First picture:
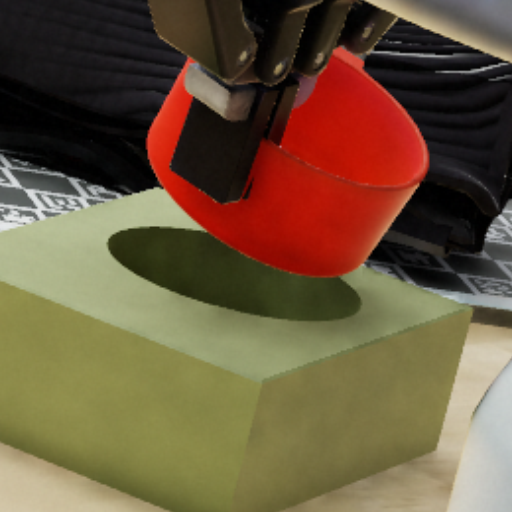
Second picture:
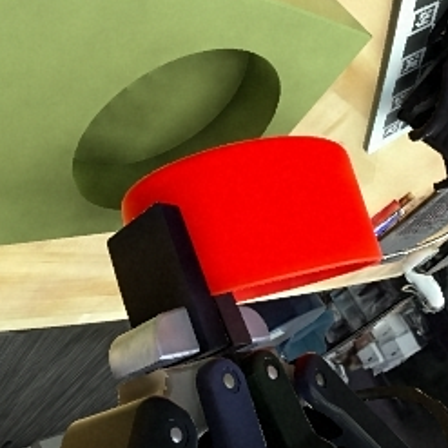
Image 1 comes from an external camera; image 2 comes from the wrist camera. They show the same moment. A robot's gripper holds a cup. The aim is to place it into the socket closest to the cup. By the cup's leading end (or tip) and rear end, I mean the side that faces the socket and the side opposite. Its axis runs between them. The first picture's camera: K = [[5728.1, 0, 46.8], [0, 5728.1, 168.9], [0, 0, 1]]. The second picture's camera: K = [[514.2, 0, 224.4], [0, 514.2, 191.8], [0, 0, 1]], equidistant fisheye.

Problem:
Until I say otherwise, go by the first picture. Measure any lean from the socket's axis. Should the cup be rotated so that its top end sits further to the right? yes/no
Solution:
no
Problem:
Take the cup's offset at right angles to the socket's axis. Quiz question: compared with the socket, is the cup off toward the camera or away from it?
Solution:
Away from it
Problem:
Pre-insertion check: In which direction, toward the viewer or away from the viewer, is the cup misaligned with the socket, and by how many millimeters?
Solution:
Away from the viewer, 8 mm
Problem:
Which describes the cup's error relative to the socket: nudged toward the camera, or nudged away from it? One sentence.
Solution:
It's nudged away from the camera.
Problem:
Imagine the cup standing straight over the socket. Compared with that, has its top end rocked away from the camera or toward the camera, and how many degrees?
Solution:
Toward the camera, 12 degrees.
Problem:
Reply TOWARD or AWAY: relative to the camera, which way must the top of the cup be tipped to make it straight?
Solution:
AWAY
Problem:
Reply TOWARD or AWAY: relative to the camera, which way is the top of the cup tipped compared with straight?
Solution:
TOWARD
